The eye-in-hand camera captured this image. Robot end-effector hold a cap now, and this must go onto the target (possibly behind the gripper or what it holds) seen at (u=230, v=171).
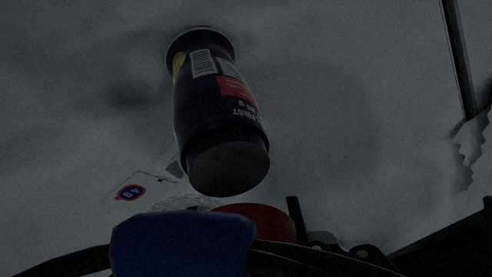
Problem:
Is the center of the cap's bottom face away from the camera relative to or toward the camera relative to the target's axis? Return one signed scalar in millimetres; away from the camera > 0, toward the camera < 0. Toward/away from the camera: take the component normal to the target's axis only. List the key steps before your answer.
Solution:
Leading end at (242, 234), target at (230, 171)
Gap along the axis ≈ 29.2 mm
Pushed straight on, it lands at (230, 187)
Its miss has a component of 15.4 px away from the camera
Scale that way ≈ 1.22 px/mm
Offset = 15.4 / 1.22 = 12.6 mm
So: 12.6
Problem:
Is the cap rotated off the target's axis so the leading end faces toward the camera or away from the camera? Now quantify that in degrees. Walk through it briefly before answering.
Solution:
If it were straight, the cap would be seen about 59° from end-on
It's seen about 58° from end-on
Its tail end leans 59 - 58 = 1° toward the camera, so its leading end points away from the camera
So: Away, 1°
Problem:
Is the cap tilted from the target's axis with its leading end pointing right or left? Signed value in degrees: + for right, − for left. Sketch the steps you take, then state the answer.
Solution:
Leading end at (242, 234)
10 mm back along its center line: (243, 253)
If it were straight, that would be at (247, 253)
The difference has a component of 3.6 px left
At about 2.19 px/mm, that's 3.6 / 2.19 = 1.6 mm
Its tail end leans asin(1.6 / 10) = 9° that way, so its leading end points right
So: 9
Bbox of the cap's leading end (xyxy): [189, 202, 295, 260]
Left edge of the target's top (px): (189, 182)
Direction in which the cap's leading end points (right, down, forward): [-0.06, -0.69, 0.72]
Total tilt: 10°
